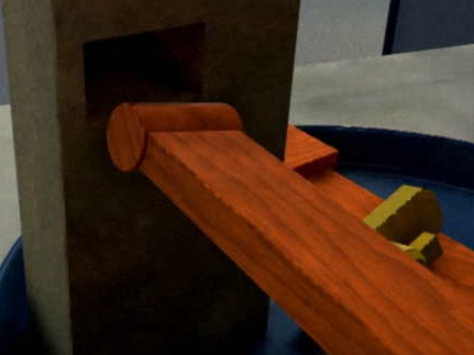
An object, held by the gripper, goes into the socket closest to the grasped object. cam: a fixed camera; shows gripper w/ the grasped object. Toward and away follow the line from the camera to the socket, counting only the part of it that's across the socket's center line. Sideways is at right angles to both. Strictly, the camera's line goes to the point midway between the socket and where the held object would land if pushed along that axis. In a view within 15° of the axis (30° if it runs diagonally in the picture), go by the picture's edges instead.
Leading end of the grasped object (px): [158, 121]
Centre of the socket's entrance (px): [146, 71]
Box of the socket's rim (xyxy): [83, 21, 205, 123]
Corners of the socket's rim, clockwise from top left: [83, 42], [205, 21], [202, 97], [86, 123]
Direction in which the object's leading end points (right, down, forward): [-0.46, -0.45, 0.76]
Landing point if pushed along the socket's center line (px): [130, 100]

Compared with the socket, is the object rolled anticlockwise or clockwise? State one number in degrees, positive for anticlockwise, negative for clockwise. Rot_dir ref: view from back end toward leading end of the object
-13

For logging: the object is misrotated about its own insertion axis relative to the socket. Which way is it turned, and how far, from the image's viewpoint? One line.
clockwise 13 degrees

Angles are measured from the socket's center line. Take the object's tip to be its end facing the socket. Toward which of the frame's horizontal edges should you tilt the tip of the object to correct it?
Toward the bottom edge

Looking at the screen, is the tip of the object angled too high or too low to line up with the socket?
Too high

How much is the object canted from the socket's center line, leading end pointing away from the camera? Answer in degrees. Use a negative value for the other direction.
-5

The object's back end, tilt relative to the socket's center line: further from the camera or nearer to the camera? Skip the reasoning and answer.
Further

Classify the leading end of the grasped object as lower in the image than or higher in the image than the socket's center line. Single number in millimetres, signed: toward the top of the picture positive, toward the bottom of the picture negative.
-8

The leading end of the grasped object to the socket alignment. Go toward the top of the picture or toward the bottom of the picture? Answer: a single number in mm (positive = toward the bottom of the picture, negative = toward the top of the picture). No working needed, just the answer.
-8

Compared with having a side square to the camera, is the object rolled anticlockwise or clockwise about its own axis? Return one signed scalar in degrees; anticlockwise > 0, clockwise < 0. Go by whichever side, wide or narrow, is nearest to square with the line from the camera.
33
